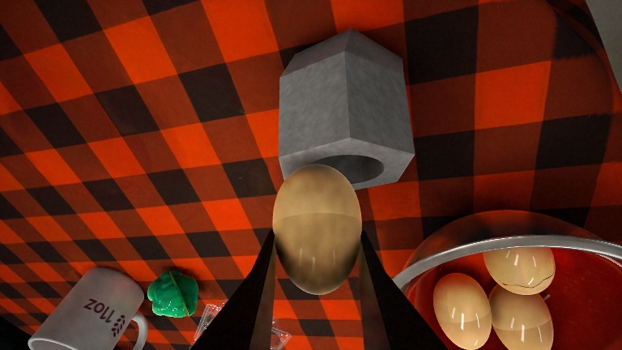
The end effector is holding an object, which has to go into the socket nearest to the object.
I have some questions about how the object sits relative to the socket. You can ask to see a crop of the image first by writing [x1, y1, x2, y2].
[180, 100, 410, 330]
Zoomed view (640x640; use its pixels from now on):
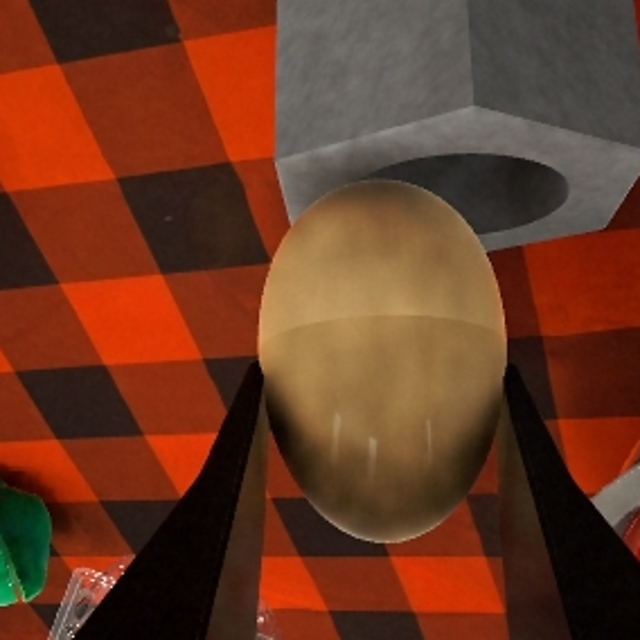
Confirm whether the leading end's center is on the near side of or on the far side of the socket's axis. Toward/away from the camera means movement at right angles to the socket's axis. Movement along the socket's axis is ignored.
near side
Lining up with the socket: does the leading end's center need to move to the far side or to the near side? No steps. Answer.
far side
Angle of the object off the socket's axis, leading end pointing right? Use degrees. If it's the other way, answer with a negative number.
0
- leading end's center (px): (376, 186)
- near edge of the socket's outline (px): (458, 153)
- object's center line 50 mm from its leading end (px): (385, 450)
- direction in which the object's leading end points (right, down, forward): [-0.03, -0.94, 0.35]
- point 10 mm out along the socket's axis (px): (458, 245)
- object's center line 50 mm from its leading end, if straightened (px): (383, 450)
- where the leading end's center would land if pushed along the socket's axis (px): (376, 178)
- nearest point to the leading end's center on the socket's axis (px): (456, 207)
